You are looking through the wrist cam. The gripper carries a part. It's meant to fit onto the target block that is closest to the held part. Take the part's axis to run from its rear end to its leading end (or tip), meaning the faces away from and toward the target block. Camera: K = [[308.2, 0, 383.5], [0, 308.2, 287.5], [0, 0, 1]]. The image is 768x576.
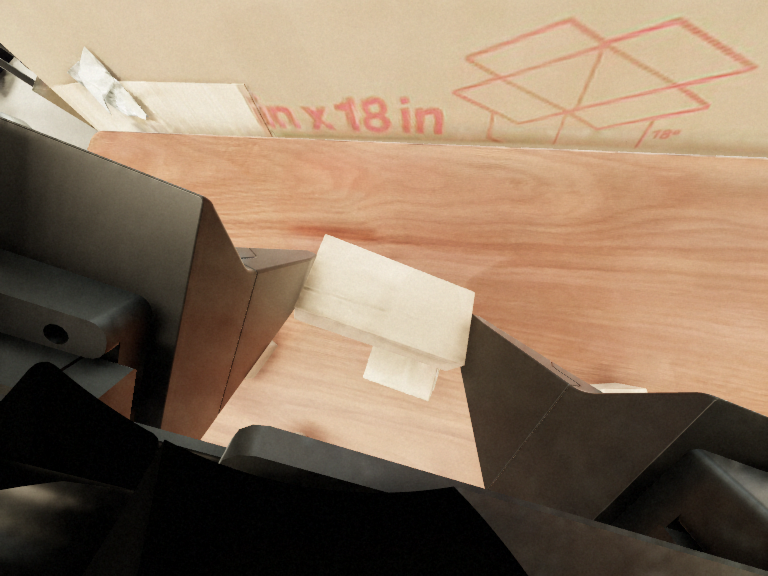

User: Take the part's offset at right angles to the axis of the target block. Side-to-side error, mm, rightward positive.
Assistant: -5.7 mm
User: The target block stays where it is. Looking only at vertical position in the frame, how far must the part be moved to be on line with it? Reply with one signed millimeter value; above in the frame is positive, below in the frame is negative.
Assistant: -17.6 mm
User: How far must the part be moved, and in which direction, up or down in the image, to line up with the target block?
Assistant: 17.6 mm down
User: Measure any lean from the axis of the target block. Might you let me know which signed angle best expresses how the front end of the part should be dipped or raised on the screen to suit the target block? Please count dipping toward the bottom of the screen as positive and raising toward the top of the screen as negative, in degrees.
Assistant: -11°
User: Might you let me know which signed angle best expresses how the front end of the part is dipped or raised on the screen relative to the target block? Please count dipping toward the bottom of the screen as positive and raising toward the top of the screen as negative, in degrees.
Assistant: +11°
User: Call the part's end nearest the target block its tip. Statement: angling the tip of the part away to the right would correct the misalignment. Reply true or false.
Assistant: true
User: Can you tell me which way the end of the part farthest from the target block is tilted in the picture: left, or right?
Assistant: Right
